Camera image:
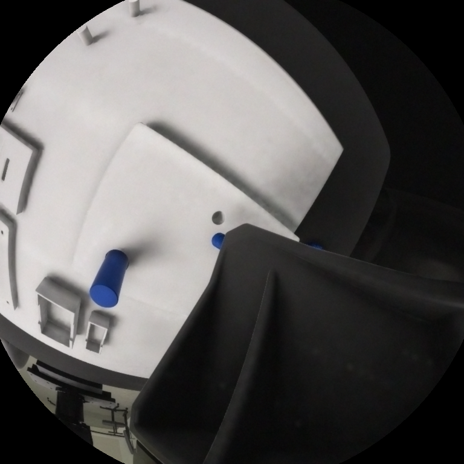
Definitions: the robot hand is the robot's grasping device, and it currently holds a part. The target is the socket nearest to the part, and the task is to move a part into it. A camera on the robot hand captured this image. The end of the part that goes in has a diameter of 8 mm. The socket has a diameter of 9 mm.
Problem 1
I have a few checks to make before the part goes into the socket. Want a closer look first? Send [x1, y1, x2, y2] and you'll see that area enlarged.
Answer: [170, 190, 270, 290]
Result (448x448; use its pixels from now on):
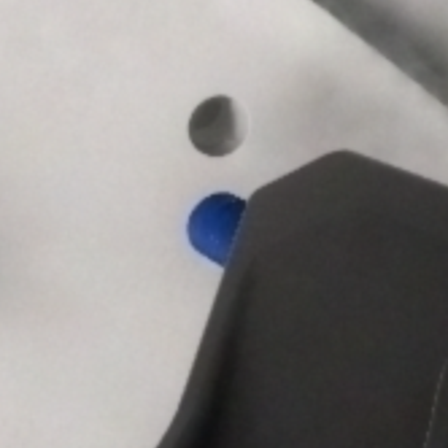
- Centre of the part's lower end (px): (215, 223)
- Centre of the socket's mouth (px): (219, 126)
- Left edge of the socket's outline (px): (189, 130)
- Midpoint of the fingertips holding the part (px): (341, 210)
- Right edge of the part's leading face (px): (244, 216)
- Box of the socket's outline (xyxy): [189, 96, 249, 156]
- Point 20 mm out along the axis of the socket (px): (267, 172)
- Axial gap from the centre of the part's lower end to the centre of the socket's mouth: 20.5 mm
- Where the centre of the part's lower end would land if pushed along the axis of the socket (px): (175, 167)
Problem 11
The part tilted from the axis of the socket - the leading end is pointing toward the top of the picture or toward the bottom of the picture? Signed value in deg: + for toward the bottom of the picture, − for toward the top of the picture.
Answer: 5
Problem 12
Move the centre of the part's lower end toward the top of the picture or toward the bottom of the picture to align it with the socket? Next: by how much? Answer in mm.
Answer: 5.4 mm up
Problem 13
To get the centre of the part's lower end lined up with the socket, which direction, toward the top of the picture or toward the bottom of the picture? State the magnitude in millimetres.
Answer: 5.4 mm up
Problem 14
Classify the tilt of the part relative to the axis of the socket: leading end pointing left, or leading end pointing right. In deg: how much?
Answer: 13 deg left
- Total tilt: 14 deg
